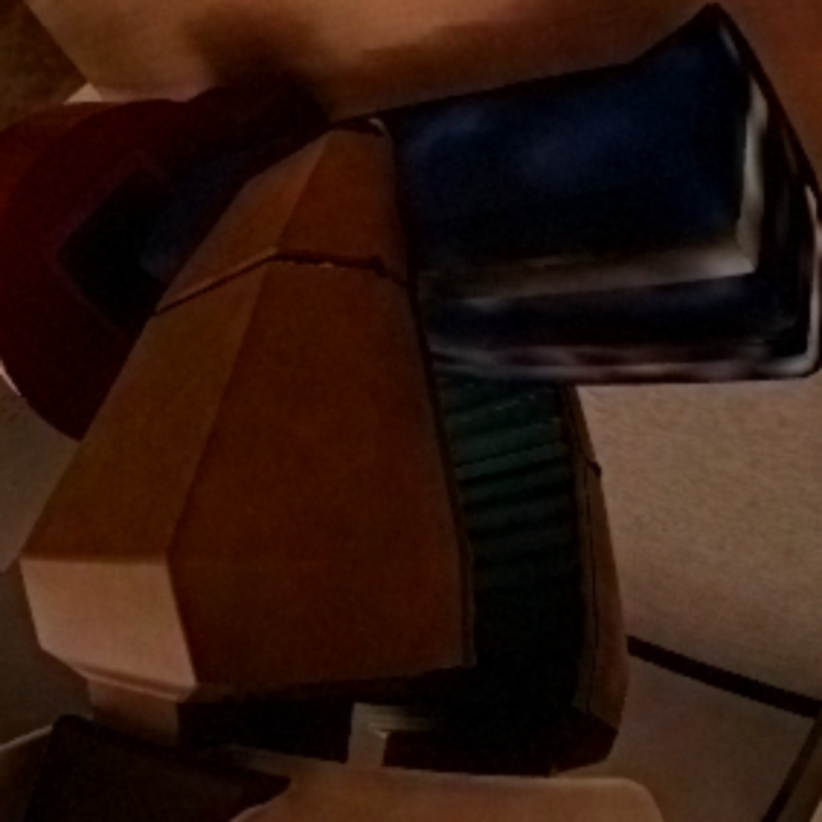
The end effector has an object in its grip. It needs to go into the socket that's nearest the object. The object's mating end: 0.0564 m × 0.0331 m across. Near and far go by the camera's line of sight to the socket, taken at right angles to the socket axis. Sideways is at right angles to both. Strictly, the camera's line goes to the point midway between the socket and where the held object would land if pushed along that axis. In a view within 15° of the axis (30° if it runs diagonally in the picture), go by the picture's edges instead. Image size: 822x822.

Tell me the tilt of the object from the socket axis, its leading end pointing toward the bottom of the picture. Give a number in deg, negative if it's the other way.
12
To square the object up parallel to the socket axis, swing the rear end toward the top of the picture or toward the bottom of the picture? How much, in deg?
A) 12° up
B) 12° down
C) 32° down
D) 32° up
B
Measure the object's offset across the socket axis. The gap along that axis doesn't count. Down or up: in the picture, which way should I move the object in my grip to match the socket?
down
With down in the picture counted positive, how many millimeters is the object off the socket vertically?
-9.4 mm
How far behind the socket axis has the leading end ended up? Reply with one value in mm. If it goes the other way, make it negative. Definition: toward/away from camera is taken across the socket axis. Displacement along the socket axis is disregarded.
11.7
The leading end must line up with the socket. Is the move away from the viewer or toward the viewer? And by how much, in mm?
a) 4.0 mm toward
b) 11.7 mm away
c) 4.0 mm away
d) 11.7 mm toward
d
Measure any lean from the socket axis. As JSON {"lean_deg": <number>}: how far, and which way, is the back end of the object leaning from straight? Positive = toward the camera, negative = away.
{"lean_deg": 6}
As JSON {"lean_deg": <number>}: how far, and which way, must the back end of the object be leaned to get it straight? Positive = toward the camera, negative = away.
{"lean_deg": -6}
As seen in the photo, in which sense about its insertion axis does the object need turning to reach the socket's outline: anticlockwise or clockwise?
clockwise
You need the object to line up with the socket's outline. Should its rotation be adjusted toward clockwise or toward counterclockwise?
It should be adjusted toward clockwise.
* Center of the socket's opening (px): [165, 284]
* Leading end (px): [239, 274]
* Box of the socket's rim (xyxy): [50, 161, 263, 394]
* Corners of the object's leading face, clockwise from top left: [189, 163], [334, 278], [288, 377], [127, 267]
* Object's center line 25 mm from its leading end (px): [294, 269]
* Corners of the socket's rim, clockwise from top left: [142, 161], [263, 303], [189, 394], [50, 258]
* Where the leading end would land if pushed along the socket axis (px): [210, 264]
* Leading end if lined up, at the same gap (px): [192, 295]
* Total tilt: 13°
